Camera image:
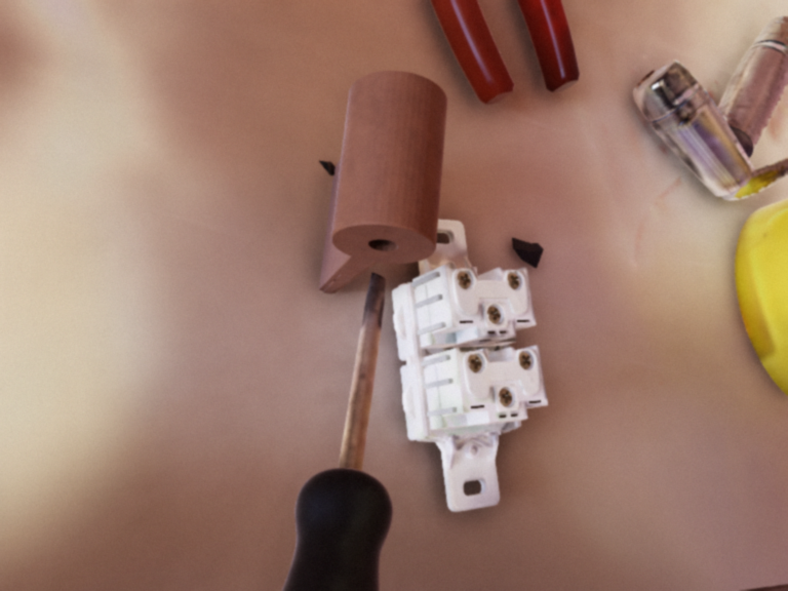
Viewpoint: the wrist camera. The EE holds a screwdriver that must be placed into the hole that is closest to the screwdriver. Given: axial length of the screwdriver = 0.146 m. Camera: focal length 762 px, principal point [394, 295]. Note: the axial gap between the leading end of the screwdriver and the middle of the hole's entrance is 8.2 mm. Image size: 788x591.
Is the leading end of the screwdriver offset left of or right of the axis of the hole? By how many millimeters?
0.3 mm left
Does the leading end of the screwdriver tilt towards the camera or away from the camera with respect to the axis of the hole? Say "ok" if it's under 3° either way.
away
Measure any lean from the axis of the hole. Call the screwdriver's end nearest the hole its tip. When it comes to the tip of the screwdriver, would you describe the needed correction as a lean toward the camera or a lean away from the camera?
Toward
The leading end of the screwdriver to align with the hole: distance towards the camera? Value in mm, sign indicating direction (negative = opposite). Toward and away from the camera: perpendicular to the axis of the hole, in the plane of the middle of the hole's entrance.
0.5
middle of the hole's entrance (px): [383, 245]
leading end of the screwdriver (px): [378, 276]
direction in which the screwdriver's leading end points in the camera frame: [0.08, -0.66, 0.75]
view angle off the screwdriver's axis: 40°
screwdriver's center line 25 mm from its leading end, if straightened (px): [369, 372]
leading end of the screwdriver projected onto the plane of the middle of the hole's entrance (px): [381, 245]
